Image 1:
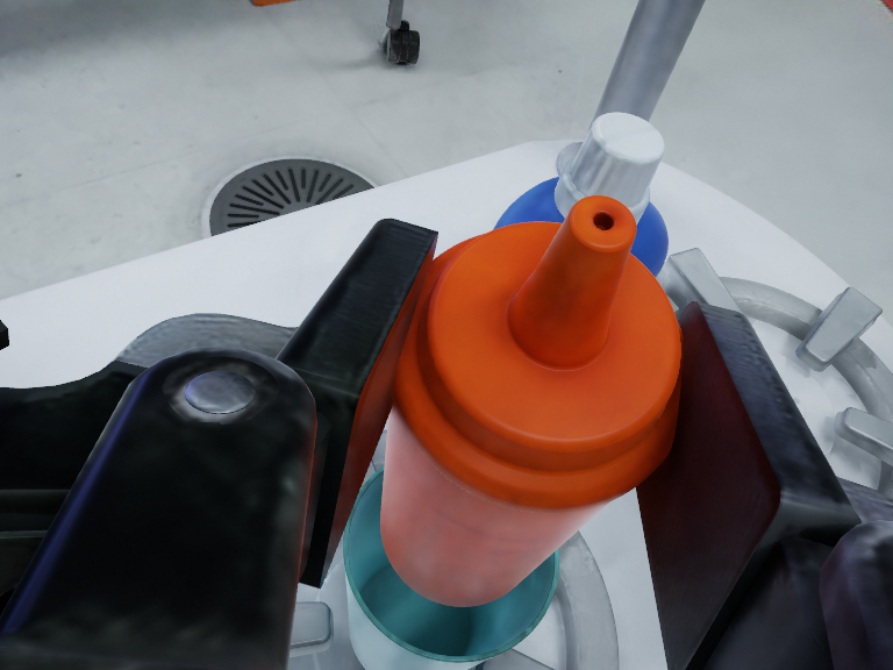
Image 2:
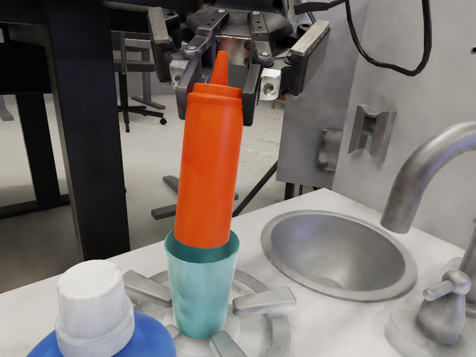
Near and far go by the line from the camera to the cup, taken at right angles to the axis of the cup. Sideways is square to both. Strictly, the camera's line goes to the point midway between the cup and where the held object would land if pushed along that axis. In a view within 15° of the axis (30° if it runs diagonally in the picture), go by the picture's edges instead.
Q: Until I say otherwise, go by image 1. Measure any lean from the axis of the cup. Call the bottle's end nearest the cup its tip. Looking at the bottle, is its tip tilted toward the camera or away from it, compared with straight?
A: away
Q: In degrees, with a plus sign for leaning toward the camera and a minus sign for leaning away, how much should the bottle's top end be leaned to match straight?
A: -10°
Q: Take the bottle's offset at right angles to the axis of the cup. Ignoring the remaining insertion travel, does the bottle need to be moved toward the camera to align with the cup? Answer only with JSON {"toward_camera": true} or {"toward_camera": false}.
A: {"toward_camera": true}
